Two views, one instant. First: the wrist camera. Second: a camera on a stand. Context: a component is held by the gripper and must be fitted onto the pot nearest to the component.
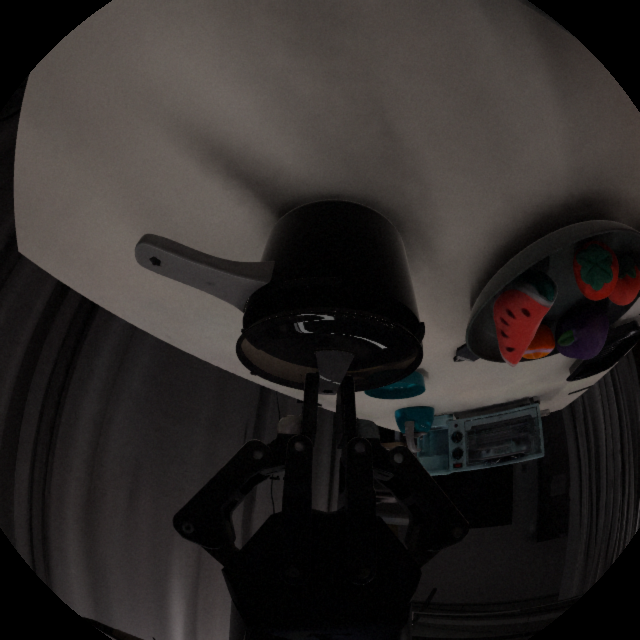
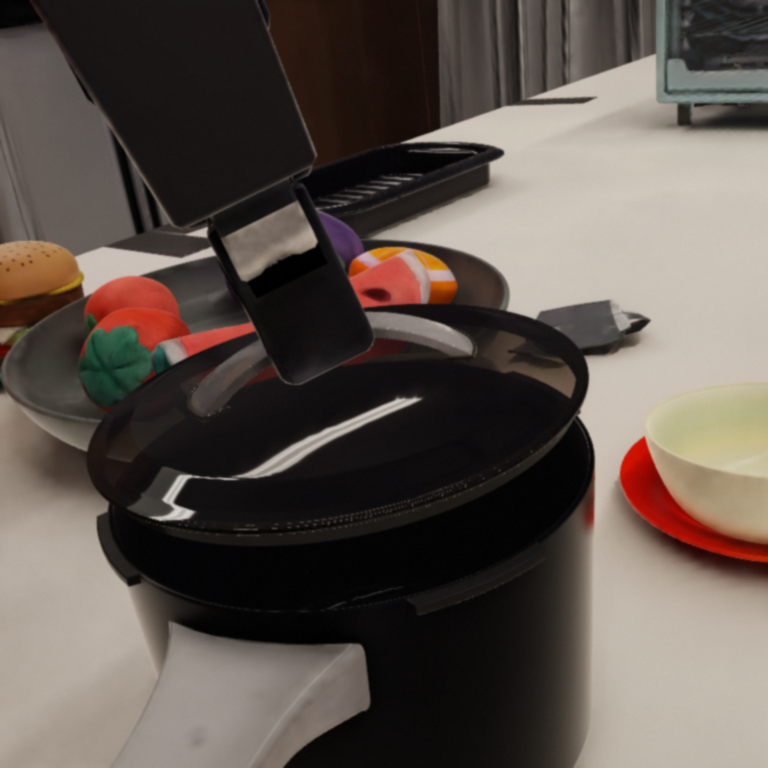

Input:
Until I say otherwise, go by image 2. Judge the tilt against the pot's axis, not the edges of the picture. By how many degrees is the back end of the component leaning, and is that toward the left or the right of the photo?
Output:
2°, toward the left.
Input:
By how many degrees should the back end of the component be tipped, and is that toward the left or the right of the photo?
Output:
2°, toward the right.
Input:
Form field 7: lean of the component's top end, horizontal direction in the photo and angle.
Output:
Left, 2°
